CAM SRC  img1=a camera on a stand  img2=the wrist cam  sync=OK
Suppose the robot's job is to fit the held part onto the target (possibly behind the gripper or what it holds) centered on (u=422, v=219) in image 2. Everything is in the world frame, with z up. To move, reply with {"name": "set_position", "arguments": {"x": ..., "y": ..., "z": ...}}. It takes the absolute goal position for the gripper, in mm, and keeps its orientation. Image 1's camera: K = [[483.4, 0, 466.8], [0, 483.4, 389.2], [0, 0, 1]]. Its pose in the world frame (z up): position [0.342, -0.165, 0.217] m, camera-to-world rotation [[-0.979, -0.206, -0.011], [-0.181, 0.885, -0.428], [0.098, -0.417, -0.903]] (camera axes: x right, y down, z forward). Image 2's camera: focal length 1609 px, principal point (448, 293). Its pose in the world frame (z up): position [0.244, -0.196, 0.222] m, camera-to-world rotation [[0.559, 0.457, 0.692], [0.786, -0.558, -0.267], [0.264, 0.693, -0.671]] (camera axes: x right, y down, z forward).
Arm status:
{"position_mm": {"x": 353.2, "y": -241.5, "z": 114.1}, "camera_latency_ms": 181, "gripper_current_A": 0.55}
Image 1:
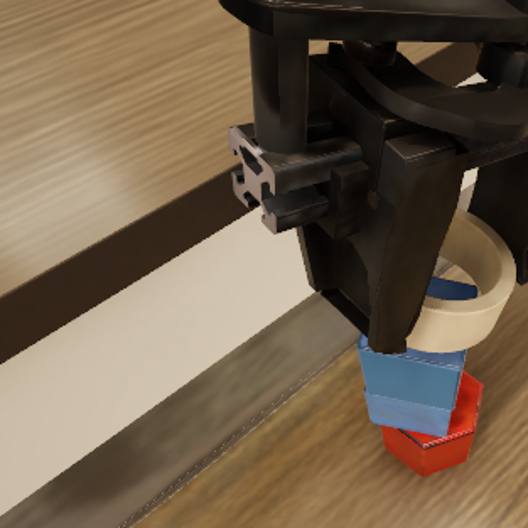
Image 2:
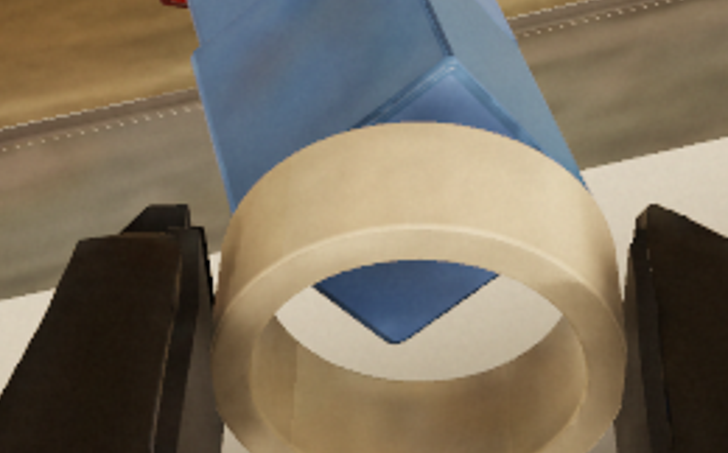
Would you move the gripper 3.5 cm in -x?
{"name": "set_position", "arguments": {"x": 318.2, "y": -241.5, "z": 114.1}}
